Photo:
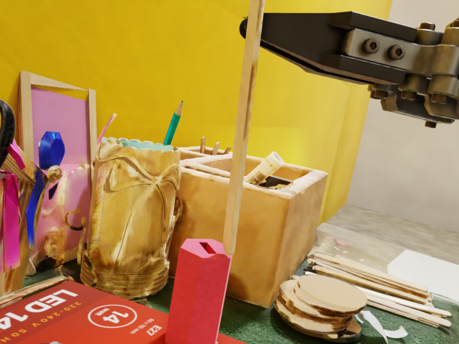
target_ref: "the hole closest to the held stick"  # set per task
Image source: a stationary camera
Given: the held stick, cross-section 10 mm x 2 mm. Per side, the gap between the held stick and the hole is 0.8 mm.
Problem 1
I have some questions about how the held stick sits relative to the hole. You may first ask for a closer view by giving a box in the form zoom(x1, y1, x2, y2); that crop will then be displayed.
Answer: zoom(160, 160, 300, 300)
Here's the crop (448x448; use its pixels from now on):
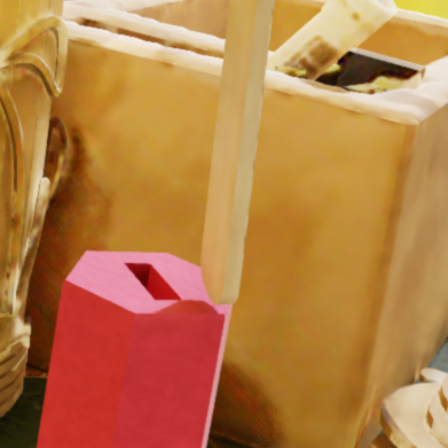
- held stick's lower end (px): (217, 296)
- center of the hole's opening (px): (152, 281)
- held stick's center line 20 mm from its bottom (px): (236, 134)
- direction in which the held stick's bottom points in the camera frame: [-0.11, 0.96, 0.25]
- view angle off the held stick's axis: 65°
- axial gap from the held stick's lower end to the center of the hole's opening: 1.8 mm
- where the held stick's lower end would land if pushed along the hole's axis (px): (214, 310)

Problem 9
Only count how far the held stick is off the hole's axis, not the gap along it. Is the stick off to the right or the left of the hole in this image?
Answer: The right

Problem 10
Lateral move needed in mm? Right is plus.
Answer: -7.9 mm

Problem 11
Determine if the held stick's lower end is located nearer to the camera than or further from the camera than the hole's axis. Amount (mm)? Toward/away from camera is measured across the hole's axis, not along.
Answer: 5.9 mm nearer

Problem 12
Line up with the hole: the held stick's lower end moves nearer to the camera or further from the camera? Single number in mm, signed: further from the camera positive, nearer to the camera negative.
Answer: 5.9

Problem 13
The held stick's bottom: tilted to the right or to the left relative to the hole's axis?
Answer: right

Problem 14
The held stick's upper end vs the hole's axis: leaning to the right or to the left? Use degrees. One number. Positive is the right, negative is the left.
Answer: -3

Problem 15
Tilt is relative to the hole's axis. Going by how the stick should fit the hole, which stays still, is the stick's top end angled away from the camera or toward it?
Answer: The top end is angled 5 degrees toward the camera.

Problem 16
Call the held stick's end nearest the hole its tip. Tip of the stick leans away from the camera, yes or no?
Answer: Yes

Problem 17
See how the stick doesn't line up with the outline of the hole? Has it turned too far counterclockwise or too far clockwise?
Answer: clockwise

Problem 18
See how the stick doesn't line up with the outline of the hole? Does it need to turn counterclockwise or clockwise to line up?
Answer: counterclockwise
